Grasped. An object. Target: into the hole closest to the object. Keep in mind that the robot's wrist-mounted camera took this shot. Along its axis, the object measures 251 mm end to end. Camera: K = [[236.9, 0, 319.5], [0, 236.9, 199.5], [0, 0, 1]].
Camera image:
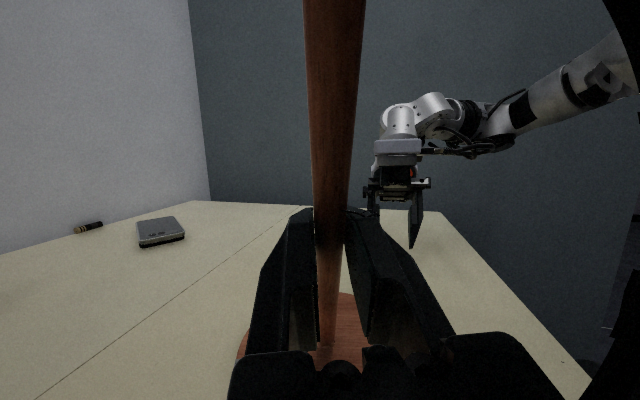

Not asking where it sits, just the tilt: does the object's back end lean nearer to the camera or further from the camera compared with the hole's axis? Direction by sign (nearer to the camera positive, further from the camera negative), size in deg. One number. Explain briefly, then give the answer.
If it were straight, the object would be seen about 48° from end-on
It's seen about 15° from end-on
Its back end leans 48 - 15 = 33° nearer to the camera, so its leading end points further from the camera
Final answer: 33

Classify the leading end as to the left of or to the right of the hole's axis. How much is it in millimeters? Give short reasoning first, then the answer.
Leading end at (327, 336), hole at (326, 341)
Gap along the axis ≈ 5.2 mm
Pushed straight in, it lands at (327, 341)
Its miss has a component of 0.8 px to the right
Scale that way ≈ 1.2 px/mm
Offset = 0.8 / 1.2 = 0.7 mm
Final answer: 0.7 mm right

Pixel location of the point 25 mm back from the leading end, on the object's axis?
(327, 326)

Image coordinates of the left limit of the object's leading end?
(320, 336)

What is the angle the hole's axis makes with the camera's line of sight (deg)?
47

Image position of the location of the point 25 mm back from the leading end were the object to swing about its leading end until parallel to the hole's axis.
(327, 310)
